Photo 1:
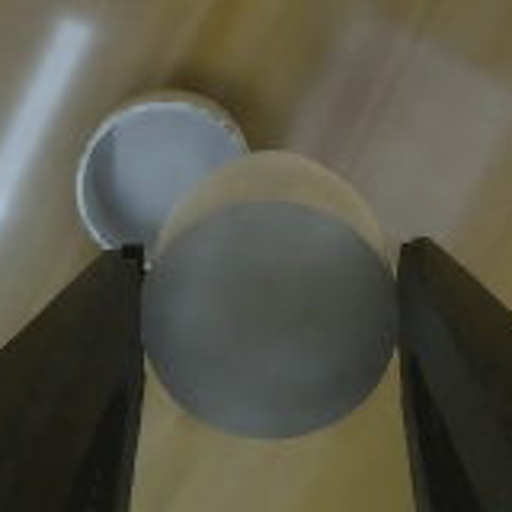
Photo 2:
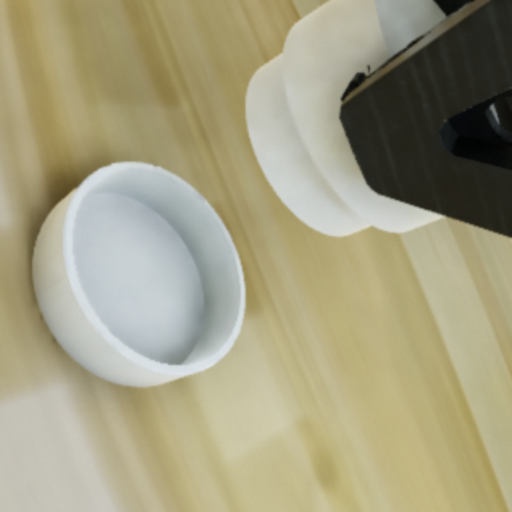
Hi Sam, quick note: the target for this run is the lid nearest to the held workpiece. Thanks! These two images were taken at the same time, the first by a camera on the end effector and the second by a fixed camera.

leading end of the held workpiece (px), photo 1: (271, 236)
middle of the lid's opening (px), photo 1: (164, 187)
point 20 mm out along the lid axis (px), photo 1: (154, 231)
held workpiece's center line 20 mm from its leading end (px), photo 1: (270, 307)
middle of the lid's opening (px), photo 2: (164, 262)
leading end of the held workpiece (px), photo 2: (314, 145)
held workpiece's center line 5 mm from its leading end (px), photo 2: (340, 132)
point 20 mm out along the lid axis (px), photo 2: (259, 207)
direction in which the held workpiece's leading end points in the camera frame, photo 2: [-0.74, 0.34, 0.58]
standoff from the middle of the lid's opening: 21 mm
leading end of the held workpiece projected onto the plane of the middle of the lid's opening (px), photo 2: (220, 203)
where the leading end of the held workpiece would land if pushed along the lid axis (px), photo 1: (263, 188)

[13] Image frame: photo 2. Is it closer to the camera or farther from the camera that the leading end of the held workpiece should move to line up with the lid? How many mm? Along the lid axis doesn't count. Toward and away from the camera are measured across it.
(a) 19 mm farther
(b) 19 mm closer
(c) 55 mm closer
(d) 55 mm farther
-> b

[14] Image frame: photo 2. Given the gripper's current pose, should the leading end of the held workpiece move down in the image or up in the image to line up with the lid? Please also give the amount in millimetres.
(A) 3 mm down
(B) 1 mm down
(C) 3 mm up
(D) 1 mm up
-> A

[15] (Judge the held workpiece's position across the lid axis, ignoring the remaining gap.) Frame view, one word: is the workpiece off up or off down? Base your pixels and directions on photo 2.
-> up

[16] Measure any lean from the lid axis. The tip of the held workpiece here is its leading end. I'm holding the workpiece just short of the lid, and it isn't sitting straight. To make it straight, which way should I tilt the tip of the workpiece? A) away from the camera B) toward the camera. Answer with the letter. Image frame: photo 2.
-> B

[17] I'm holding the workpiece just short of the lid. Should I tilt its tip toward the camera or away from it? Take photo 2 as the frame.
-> Toward the camera.

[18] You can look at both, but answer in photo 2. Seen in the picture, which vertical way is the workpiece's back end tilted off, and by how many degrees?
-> Down, 3°

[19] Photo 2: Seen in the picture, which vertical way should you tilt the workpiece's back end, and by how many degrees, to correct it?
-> Up, 3°

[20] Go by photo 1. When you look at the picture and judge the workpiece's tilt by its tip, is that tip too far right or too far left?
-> The tip is too far right.

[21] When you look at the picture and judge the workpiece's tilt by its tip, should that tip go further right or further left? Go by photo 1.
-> The tip should go further left.
